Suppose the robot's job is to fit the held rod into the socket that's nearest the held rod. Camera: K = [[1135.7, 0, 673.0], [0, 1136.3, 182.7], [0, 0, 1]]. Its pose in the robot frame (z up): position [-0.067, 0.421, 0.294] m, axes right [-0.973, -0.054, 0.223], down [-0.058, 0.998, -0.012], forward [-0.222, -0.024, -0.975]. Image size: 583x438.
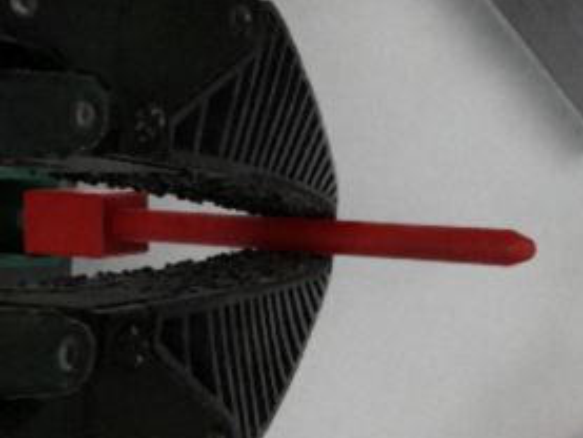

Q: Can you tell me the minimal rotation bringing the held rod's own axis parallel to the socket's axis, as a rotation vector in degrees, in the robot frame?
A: [0, -4, 0]

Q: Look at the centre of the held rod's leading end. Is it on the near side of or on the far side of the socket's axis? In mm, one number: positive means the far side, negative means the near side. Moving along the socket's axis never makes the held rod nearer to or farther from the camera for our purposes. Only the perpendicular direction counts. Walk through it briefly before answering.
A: Leading end at (23, 218), socket at (25, 218)
Gap along the axis ≈ 4.6 mm
Pushed straight in, it lands at (5, 216)
Its miss has a component of 20.0 px to the near side
Scale that way ≈ 4.29 px/mm
Offset = 20.0 / 4.29 = 4.7 mm
So: -4.7

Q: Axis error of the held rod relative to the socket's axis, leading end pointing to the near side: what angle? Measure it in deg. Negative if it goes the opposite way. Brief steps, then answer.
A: If it were straight, the held rod would be seen about 42° from end-on
It's seen about 38° from end-on
Its tail end leans 42 - 38 = 4° to the near side, so its leading end points to the far side
So: -4

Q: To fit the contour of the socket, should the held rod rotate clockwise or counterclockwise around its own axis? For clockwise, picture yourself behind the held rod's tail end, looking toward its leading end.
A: Clockwise

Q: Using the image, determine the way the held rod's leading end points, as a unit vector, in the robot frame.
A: [0.82, 0.01, -0.57]

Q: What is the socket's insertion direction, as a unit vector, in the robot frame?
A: [0.86, 0.00, -0.51]
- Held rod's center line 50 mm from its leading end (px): (221, 230)
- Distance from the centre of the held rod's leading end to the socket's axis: 4.7 mm
